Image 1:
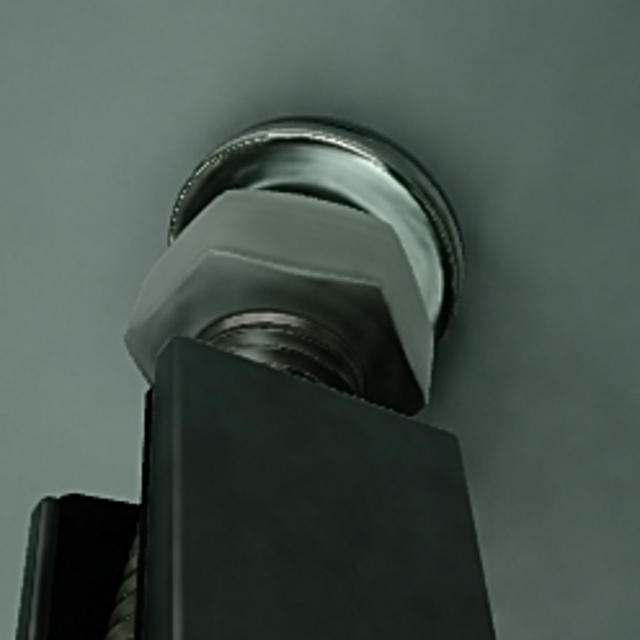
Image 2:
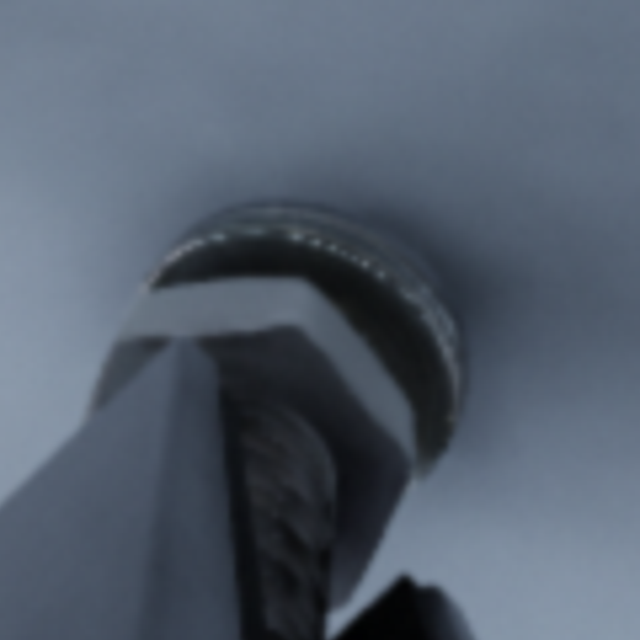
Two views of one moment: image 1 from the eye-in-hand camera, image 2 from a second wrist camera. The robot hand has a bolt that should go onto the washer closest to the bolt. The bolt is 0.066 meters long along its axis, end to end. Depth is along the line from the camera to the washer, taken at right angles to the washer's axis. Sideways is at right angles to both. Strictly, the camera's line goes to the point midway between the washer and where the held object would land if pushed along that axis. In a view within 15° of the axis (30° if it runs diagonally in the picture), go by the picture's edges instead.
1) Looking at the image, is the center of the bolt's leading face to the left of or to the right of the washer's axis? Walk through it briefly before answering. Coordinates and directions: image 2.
Leading end at [243, 415], washer at [284, 379]
Gap along the axis ≈ 8.8 mm
Pushed straight on, it lands at [265, 366]
Its miss has a component of 22.4 px to the left
Scale that way ≈ 9.54 px/mm
Offset = 22.4 / 9.54 = 2.3 mm
Final answer: left
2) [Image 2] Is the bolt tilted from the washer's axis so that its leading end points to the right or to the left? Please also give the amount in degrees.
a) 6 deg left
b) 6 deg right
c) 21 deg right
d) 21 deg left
a
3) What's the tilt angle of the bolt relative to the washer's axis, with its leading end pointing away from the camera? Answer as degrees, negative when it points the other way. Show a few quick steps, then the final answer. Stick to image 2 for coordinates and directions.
Leading end at [243, 415]
10 mm back along its center line: [233, 469]
If it were straight, that would be at [216, 478]
The difference has a component of 14.0 px nearer to the camera
At about 8.25 px/mm, that's 14.0 / 8.25 = 1.7 mm
Its rear end leans asin(1.7 / 10) = 10° that way, so its leading end points further from the camera
Final answer: 10
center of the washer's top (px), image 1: [305, 278]
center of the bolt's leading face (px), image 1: [290, 302]
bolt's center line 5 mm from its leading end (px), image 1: [284, 332]
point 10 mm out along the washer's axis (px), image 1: [280, 323]
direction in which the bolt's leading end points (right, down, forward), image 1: [0.17, -0.79, 0.58]
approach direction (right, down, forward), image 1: [0.32, -0.68, 0.66]
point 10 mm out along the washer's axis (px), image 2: [260, 436]
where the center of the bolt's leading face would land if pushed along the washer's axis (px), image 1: [312, 262]
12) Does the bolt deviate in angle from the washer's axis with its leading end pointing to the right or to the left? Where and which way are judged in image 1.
left
